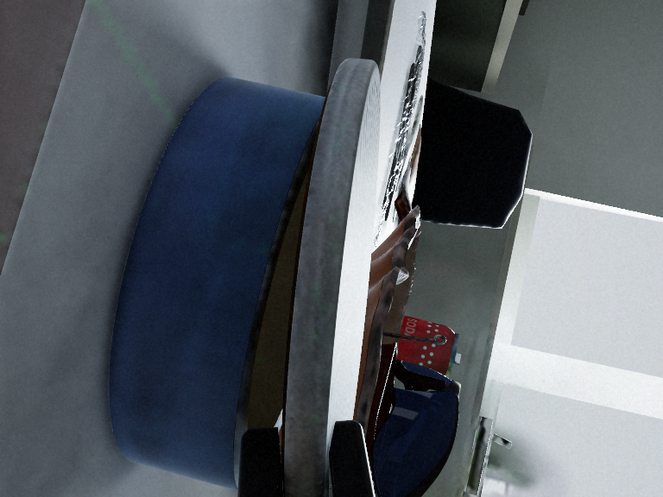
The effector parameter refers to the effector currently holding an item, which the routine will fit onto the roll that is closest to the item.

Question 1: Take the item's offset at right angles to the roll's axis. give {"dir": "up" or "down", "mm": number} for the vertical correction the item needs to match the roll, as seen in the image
{"dir": "down", "mm": 1.3}
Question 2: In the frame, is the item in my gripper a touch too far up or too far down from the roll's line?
up
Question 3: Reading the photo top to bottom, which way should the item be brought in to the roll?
Toward the bottom
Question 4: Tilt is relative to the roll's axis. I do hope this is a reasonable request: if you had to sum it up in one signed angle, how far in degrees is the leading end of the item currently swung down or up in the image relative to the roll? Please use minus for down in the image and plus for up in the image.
-8°
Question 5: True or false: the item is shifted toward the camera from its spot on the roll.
True
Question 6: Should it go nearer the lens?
No
